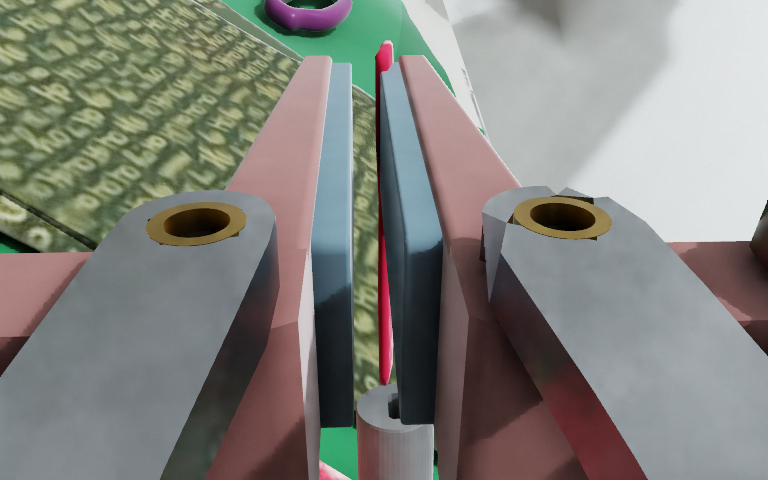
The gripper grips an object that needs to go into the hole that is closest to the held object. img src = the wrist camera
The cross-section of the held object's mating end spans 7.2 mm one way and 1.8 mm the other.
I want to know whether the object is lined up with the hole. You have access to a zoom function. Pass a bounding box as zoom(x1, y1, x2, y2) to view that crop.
zoom(250, 200, 470, 420)
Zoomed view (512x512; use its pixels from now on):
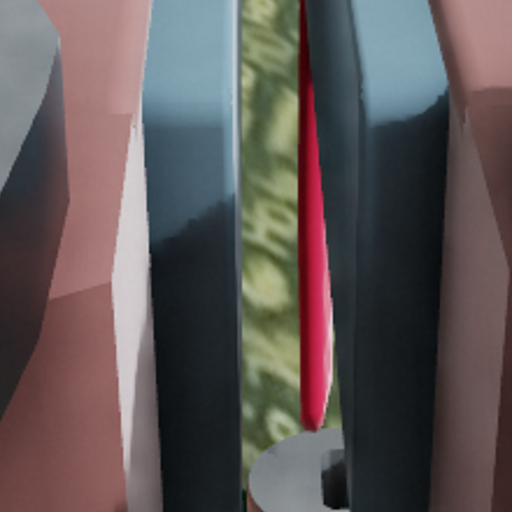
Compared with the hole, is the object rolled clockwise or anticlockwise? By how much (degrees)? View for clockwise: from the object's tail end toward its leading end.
Clockwise, 12 degrees
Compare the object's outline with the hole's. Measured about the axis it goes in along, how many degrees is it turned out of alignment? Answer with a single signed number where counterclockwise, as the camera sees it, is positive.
-12 degrees
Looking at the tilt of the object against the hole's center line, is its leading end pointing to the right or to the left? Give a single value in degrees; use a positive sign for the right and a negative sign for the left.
-1
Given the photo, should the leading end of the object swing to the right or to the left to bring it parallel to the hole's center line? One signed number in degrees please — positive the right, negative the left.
1
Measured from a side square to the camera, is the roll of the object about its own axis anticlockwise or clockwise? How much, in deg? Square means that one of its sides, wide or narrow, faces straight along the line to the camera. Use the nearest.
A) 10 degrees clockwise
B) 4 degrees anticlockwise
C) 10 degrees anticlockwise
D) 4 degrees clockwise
A
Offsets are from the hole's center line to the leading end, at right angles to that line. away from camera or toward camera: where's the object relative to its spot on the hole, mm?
away from camera, 4.6 mm
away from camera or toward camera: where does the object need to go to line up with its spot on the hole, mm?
toward camera, 4.6 mm
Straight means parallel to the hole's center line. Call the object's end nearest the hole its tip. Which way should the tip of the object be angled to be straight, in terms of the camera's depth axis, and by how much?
Toward the camera, 4°
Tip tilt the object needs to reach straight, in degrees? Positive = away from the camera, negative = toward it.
-4°
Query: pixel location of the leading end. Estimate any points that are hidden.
(316,411)
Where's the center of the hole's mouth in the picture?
(337,478)
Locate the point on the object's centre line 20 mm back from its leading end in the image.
(317,200)
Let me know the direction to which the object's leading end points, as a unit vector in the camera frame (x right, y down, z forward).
[0.00, 0.90, 0.44]
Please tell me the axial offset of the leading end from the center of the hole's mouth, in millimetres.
3.3 mm
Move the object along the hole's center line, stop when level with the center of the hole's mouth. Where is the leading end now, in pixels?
(316,445)
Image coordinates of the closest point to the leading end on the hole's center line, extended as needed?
(337,443)
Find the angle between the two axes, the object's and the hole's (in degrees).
4 degrees
